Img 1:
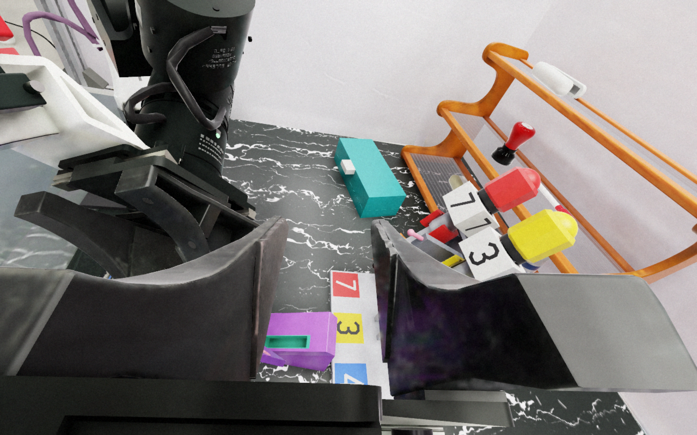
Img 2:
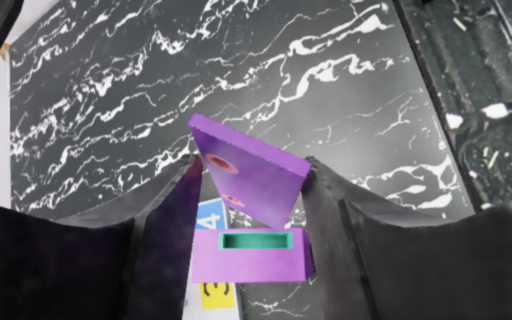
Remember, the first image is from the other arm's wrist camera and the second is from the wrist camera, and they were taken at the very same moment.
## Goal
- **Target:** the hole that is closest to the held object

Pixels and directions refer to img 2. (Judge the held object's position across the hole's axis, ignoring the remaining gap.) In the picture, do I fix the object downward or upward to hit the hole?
Fix it downward in the picture.

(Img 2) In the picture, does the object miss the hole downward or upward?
It misses upward in the picture.

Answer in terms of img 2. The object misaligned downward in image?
No

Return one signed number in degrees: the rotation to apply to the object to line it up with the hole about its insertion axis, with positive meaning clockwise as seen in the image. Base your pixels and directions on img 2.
-26.6
